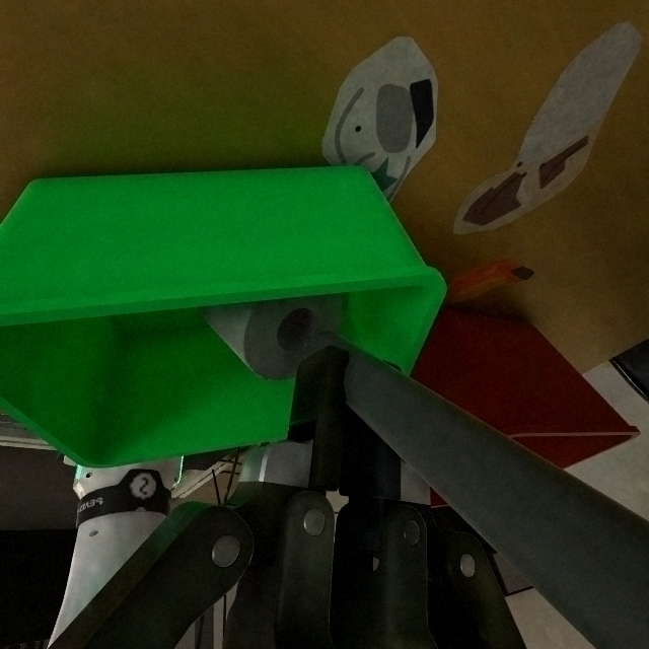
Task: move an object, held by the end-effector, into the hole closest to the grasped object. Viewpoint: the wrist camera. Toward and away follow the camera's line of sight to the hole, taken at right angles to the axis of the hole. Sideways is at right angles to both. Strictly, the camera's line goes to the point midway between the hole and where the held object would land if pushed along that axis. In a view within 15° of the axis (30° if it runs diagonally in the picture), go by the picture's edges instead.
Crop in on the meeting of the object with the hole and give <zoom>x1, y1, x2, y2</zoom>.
<zoom>230, 240, 510, 520</zoom>
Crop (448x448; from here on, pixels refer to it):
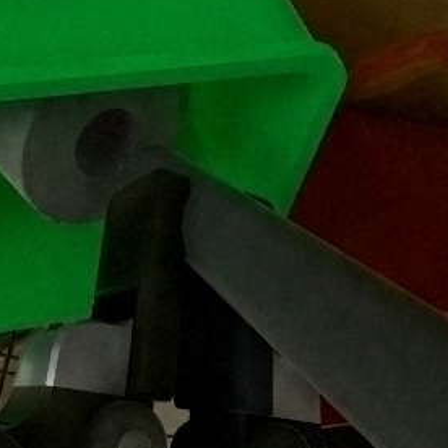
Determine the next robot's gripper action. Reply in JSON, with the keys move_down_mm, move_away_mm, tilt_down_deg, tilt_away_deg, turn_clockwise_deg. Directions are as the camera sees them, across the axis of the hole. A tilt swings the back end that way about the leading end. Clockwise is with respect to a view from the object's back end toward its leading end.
{"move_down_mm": -0.2, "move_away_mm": -10.3, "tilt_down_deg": 0, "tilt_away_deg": 22, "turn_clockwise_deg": 0}
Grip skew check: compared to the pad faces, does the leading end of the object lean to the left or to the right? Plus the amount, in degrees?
Left, 1°
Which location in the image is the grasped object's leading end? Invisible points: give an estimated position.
[148, 176]
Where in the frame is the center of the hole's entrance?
[107, 143]
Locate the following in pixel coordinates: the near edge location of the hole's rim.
[85, 125]
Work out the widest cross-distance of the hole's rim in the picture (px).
75 px
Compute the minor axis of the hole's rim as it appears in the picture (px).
53 px
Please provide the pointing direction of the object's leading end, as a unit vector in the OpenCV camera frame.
[-0.37, -0.22, 0.90]
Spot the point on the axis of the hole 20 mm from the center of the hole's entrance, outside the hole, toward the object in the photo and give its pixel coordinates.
[163, 187]
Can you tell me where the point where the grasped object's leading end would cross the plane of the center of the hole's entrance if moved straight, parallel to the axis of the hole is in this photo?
[131, 163]
